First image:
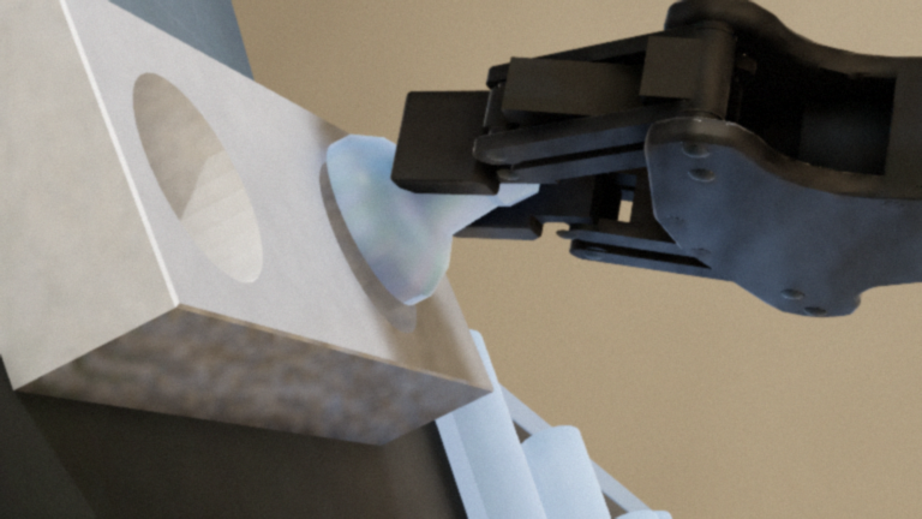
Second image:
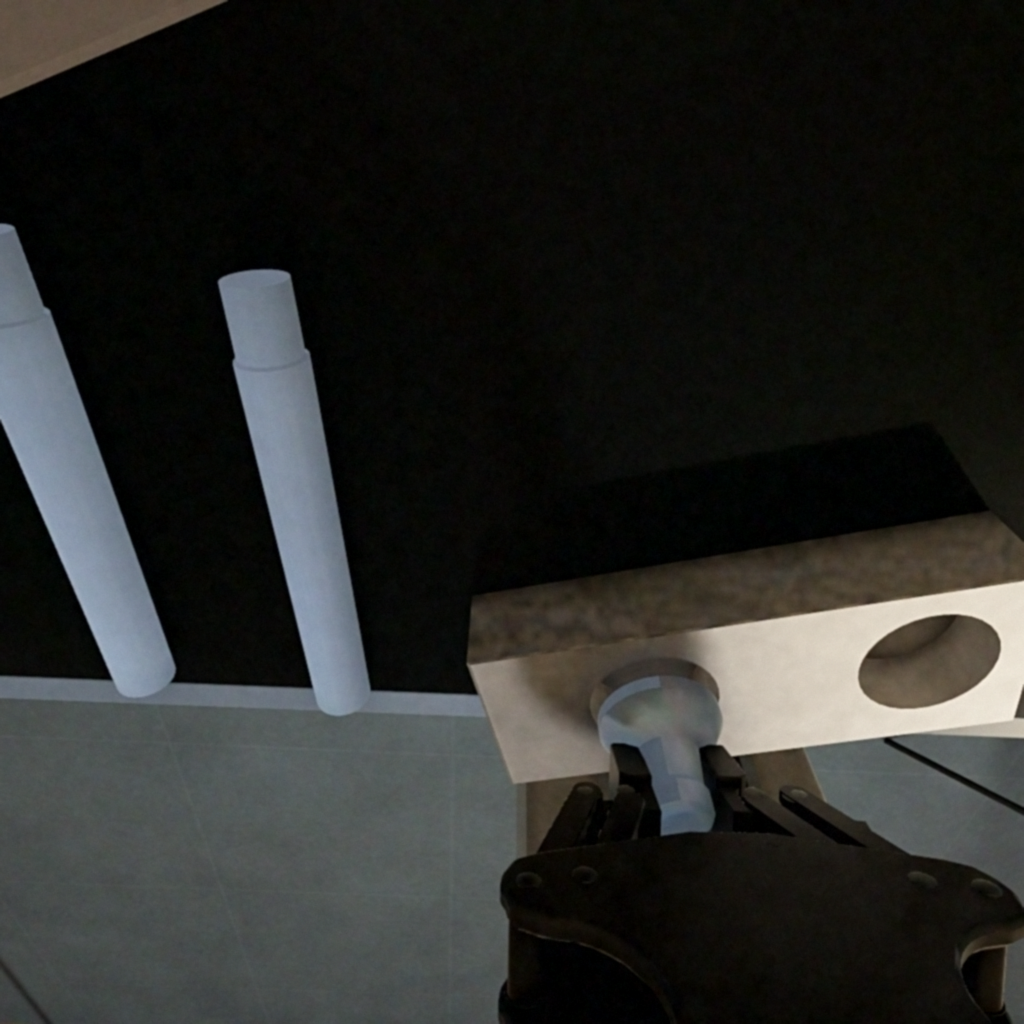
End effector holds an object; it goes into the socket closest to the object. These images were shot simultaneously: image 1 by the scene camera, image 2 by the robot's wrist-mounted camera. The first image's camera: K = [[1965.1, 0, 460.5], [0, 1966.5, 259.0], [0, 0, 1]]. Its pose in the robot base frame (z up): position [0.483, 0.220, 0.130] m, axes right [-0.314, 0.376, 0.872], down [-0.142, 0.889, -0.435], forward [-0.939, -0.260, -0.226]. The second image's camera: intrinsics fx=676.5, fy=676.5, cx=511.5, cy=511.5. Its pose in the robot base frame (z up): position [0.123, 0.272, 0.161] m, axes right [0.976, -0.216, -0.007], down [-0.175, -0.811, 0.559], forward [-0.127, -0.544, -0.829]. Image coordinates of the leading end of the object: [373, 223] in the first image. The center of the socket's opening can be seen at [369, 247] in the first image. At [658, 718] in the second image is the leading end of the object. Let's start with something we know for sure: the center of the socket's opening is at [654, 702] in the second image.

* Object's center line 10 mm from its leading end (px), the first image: [417, 201]
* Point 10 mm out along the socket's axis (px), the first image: [413, 224]
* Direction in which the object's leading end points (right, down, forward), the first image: [-0.87, 0.43, 0.23]
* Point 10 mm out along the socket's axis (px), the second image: [660, 730]
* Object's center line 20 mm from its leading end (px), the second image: [671, 778]
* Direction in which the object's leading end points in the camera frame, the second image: [0.01, -0.55, 0.83]
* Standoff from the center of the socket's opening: 2.7 mm
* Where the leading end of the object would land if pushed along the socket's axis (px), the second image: [656, 710]
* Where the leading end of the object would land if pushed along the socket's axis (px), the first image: [361, 229]

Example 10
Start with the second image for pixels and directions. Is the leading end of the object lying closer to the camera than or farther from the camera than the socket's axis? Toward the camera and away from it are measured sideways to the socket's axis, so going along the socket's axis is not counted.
Farther

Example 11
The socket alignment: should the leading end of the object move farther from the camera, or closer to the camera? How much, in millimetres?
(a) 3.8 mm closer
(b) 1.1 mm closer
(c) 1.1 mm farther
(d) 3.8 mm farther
a

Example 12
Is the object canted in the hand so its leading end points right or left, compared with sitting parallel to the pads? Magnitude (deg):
0.1° left

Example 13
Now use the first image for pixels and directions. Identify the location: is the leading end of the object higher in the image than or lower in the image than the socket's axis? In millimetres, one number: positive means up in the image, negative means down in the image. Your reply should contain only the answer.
3.7

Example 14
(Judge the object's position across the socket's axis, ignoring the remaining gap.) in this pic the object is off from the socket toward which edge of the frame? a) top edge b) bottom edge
a
